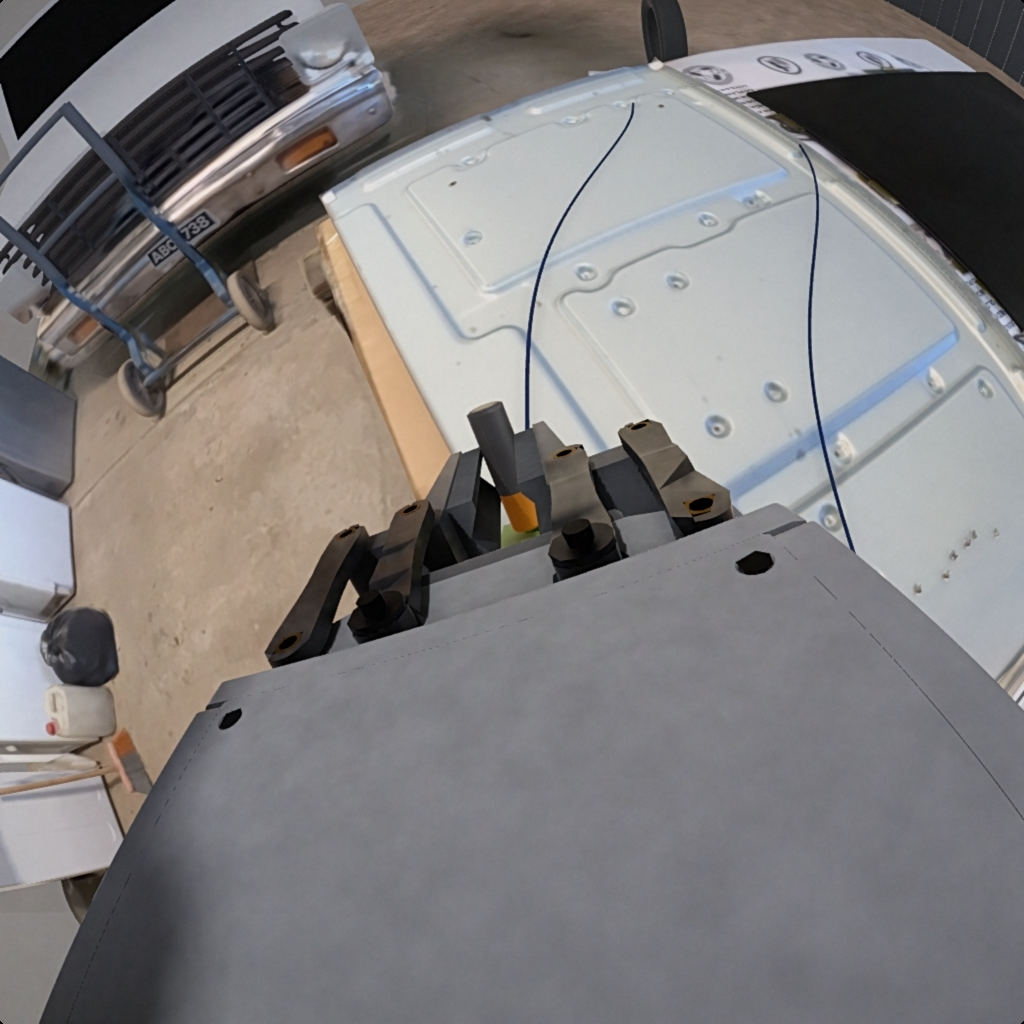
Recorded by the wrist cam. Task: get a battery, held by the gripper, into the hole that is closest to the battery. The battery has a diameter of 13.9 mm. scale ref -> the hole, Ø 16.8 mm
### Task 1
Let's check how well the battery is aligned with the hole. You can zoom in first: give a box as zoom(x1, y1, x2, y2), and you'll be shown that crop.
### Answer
zoom(460, 400, 630, 570)
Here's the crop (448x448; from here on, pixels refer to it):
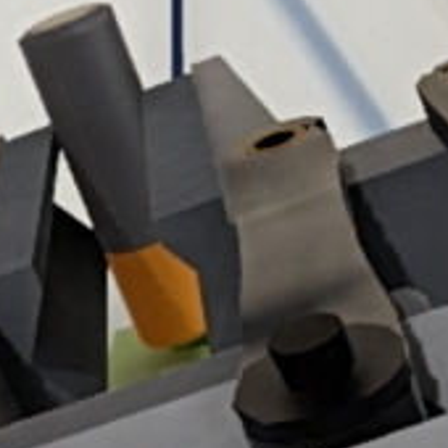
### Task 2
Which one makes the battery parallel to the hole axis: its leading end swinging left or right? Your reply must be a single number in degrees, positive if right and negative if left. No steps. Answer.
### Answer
-2
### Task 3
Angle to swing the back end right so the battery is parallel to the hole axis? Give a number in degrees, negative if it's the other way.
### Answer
2
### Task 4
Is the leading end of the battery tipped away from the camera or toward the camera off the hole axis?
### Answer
away
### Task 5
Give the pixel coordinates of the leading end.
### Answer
x=187, y=334
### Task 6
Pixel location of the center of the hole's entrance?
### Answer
x=217, y=327
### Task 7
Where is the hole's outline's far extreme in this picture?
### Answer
x=212, y=315
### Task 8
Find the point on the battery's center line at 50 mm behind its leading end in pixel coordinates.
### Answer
x=62, y=20
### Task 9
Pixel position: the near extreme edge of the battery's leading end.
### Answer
x=192, y=350
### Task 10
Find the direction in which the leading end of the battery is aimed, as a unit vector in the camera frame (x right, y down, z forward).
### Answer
[0.35, 0.87, 0.36]
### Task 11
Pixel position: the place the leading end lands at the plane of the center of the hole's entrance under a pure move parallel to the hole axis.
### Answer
x=189, y=340
